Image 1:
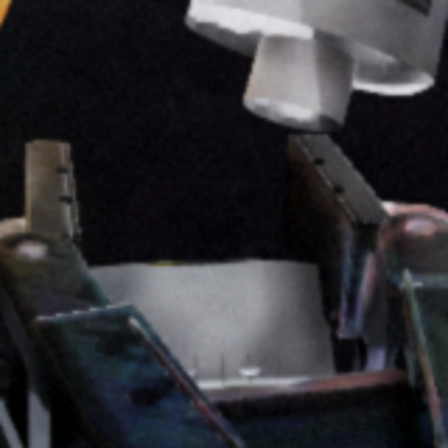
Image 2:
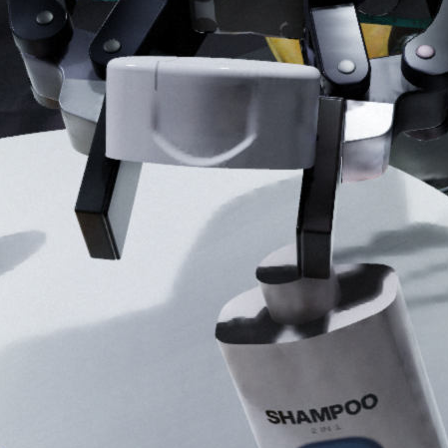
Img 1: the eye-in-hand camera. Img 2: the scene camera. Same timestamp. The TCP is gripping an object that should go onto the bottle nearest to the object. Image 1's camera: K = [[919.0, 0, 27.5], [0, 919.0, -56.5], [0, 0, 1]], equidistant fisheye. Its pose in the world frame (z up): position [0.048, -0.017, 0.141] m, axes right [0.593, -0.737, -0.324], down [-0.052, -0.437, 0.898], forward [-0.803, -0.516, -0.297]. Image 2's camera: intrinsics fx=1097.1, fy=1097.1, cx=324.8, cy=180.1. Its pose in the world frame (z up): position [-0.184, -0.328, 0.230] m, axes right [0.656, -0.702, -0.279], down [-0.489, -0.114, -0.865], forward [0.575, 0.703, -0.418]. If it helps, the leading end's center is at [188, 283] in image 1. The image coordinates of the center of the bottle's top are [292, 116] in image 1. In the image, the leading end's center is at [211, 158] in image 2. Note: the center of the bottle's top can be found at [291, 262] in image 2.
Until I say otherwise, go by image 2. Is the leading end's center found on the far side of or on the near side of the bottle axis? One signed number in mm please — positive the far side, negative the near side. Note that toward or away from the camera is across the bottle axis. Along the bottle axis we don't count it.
-2.5

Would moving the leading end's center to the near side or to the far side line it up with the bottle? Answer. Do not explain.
far side

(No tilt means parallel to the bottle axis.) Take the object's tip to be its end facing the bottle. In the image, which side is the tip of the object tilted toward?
Left

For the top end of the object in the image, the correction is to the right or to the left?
left

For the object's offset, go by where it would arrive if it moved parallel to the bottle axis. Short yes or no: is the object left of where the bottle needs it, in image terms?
Yes

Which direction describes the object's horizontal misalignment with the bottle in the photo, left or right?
Left

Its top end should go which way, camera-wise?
Toward the camera.

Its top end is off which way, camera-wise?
Away from the camera.
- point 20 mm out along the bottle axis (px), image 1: [260, 227]
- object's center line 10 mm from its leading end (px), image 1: [191, 339]
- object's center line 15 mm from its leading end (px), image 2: [214, 90]
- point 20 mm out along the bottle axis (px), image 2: [266, 189]
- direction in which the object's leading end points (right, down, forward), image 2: [-0.05, 0.99, 0.16]
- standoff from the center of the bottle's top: 32.6 mm
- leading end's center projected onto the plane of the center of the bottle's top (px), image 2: [256, 280]
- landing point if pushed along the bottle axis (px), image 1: [242, 107]
